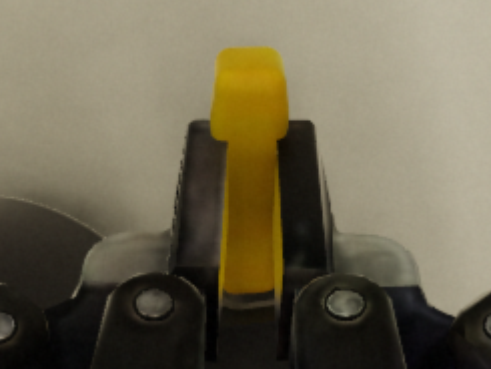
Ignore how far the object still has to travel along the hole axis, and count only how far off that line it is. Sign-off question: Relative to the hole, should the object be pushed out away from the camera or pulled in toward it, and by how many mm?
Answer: Out away from the camera, 1.2 mm
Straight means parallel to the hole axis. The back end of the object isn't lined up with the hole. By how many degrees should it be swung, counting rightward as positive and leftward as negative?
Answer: -13°
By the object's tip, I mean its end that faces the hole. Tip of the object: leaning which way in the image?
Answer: Left
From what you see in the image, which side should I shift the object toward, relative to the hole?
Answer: The right
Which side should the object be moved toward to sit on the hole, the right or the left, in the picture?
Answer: right
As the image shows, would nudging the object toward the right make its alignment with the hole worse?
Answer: No
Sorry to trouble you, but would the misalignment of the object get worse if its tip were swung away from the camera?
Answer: Yes
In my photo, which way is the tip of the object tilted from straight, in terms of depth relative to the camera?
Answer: Away from the camera
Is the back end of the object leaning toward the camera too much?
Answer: Yes
